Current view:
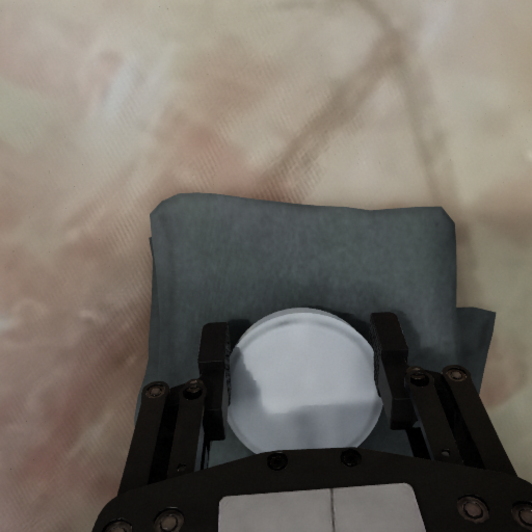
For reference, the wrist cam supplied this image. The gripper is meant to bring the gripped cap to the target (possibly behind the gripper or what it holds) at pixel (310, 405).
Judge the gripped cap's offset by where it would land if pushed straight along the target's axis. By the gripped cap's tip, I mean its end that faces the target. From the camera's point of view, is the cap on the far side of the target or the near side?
The near side

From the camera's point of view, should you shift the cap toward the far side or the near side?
The far side

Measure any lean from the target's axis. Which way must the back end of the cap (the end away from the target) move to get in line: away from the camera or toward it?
Away from the camera

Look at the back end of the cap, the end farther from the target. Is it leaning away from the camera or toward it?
Toward it

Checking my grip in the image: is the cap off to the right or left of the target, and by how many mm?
Left, 2 mm

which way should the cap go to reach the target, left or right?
right
